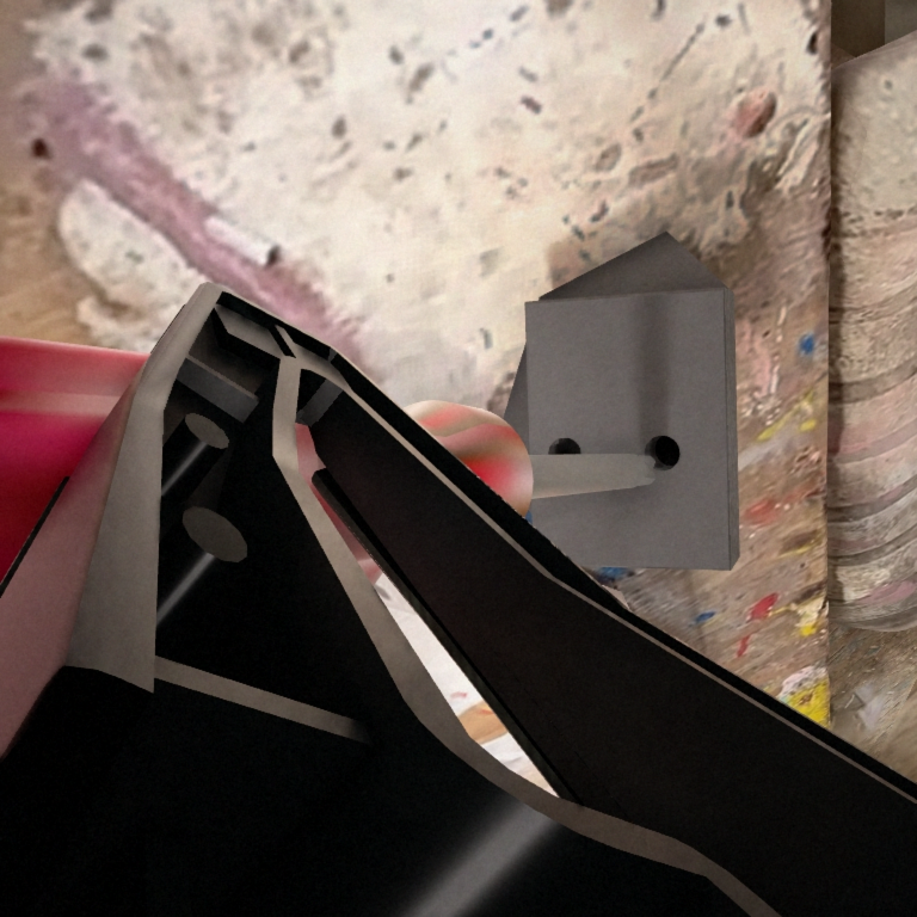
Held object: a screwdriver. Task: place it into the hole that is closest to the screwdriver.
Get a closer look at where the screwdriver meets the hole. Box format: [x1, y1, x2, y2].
[600, 420, 720, 540]
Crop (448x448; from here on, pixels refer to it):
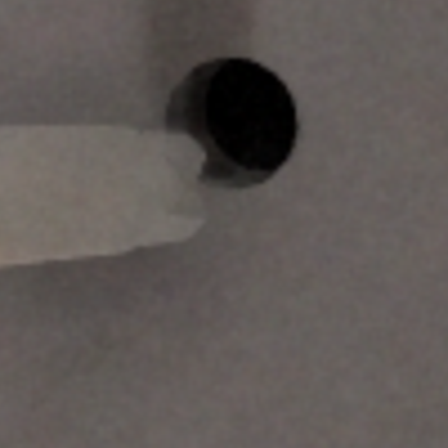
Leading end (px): (178, 185)
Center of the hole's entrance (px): (230, 123)
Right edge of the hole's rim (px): (298, 125)
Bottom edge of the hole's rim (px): (229, 190)
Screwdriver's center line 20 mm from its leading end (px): (45, 192)
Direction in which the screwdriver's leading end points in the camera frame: [0.46, -0.01, 0.89]
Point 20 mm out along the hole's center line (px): (149, 156)
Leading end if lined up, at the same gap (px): (221, 127)

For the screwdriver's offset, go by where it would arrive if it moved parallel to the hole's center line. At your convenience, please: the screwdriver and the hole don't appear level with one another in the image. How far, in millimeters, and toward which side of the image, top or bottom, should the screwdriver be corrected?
Toward the top, 2.9 mm

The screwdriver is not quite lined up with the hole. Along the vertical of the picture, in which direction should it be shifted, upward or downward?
Upward

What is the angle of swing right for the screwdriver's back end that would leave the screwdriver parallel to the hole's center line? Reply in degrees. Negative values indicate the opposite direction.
+6.0

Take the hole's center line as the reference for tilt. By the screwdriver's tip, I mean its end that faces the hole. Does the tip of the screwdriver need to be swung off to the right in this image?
No.

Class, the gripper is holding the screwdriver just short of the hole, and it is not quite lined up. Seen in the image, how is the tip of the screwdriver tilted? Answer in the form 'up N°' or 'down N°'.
down 3.8°

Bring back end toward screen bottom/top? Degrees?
Toward screen bottom, 3.8°
